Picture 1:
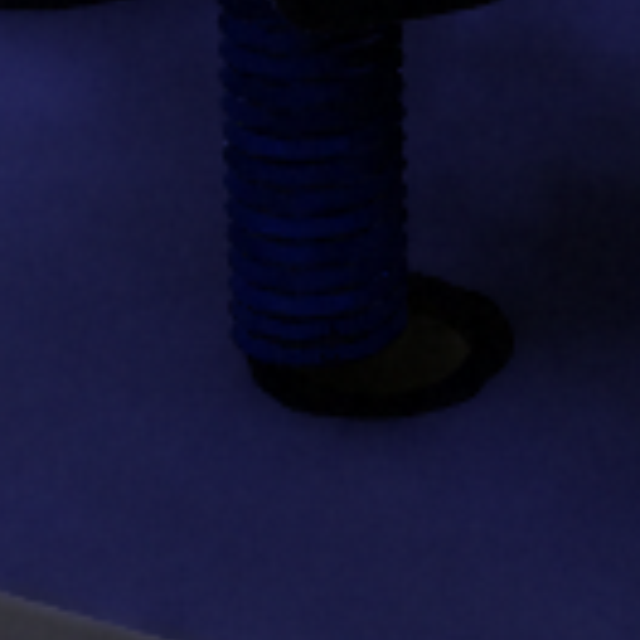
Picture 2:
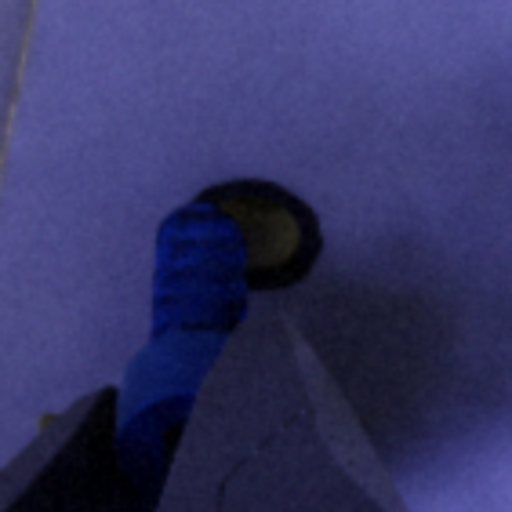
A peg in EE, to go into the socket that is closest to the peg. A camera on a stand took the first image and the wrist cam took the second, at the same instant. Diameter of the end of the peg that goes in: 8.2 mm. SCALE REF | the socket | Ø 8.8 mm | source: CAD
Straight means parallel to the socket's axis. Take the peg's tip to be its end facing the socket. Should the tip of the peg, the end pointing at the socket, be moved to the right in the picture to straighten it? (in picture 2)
Yes
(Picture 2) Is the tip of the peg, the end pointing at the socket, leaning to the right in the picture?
No
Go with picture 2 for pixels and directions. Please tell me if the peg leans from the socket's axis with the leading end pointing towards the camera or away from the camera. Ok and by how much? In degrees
2° away
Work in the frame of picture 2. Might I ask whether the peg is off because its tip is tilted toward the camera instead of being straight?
No
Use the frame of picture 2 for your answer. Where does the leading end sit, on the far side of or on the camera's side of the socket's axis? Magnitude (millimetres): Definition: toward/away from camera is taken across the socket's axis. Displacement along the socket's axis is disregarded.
1.1 mm to the camera's side
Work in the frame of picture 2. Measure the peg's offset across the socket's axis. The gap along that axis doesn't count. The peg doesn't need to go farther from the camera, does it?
Yes, it does.
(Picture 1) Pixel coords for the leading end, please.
(320, 329)
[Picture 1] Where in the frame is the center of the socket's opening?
(377, 343)
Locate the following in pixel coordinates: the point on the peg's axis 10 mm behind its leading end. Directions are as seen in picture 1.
(313, 133)
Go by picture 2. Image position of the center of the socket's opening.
(252, 235)
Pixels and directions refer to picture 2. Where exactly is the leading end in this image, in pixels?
(201, 240)
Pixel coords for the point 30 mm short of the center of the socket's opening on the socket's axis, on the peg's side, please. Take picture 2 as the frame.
(221, 464)
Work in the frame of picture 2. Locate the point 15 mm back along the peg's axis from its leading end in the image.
(198, 347)
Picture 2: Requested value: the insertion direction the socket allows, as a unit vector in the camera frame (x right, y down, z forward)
[0.13, -0.47, 0.87]
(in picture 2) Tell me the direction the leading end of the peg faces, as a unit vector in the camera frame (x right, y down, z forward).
[0.04, -0.46, 0.89]
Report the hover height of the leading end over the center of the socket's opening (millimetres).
3.4
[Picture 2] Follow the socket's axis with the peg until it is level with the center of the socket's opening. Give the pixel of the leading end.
(205, 218)
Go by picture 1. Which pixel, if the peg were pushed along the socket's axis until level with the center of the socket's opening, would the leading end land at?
(322, 390)
